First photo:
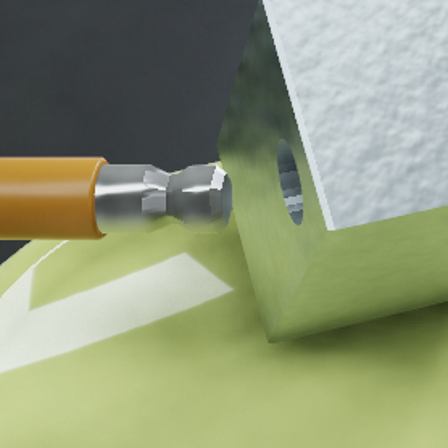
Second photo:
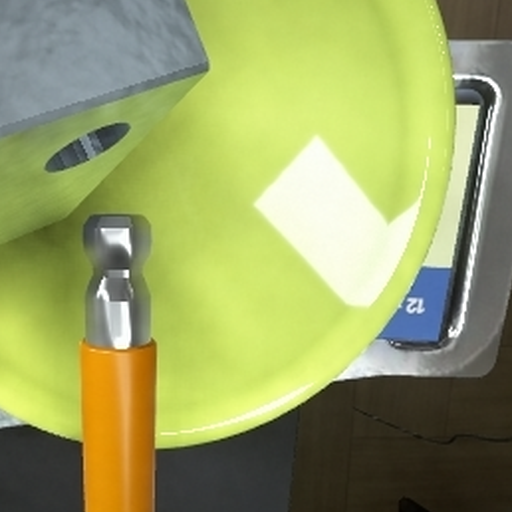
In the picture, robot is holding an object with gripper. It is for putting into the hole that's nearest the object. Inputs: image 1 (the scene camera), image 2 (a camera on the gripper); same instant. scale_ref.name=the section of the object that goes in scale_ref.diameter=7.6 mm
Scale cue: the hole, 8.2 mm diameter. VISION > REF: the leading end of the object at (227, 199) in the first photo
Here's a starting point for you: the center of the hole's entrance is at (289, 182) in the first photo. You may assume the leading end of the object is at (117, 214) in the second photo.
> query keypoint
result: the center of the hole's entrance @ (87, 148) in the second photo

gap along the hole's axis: 6 mm
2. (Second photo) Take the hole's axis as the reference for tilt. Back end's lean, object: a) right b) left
b
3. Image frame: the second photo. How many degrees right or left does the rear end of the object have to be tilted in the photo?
25° right.
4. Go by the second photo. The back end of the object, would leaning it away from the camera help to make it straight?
No
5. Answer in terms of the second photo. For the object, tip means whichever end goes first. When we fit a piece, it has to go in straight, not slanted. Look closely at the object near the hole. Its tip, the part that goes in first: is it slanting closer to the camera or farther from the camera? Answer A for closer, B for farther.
A
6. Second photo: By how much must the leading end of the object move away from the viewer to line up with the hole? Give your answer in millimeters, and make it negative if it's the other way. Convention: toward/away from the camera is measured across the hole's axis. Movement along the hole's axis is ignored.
-1
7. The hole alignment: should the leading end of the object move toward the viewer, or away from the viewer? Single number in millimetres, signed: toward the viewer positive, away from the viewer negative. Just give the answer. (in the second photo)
1
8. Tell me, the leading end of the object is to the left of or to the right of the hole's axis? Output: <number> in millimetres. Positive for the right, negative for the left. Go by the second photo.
0
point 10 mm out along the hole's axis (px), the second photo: (135, 256)
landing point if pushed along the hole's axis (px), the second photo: (88, 149)
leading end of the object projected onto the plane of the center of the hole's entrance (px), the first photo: (290, 186)
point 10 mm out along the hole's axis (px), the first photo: (184, 204)
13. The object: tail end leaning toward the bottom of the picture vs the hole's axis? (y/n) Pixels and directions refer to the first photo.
no
